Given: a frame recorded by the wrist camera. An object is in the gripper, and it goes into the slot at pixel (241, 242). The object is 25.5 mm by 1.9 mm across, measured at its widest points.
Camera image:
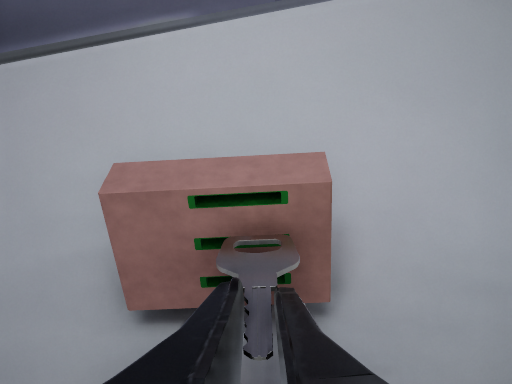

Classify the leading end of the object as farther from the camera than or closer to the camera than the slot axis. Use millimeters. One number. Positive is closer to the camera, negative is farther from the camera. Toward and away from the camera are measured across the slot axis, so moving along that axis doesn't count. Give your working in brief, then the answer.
Leading end at (257, 237), slot at (241, 242)
Gap along the axis ≈ 5.0 mm
Pushed straight in, it lands at (257, 228)
Its miss has a component of 14.1 px closer to the camera
Scale that way ≈ 2.44 px/mm
Offset = 14.1 / 2.44 = 5.8 mm
Answer: 5.8
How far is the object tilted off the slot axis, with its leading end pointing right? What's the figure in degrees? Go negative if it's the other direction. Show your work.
Leading end at (257, 237)
50 mm back along its center line: (257, 357)
If it were straight, that would be at (256, 358)
The difference has a component of 0.7 px right
At about 4.16 px/mm, that's 0.7 / 4.16 = 0.2 mm
Its tail end leans asin(0.2 / 50) = 0° that way
Answer: 0
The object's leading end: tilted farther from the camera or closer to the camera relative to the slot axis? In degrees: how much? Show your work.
If it were straight, the object would be seen about 36° from end-on
It's seen about 35° from end-on
Its tail end leans 36 - 35 = 1° closer to the camera, so its leading end points farther from the camera
Answer: 1 degree farther
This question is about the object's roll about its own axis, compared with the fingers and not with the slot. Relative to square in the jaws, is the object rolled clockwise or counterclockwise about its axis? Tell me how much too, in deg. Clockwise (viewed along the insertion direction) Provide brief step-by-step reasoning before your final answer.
Across its leading end, its midline runs from (225, 238) to (289, 235)
Square in the fingers, that would run from (225, 238) to (289, 235)
So it's rolled about 0°
Answer: 0 degrees
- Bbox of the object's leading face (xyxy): [225, 233, 289, 241]
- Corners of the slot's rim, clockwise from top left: (200, 238), (282, 234), (283, 245), (201, 249)
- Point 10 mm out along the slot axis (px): (241, 260)
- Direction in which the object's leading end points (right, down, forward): [0.00, -0.50, 0.86]
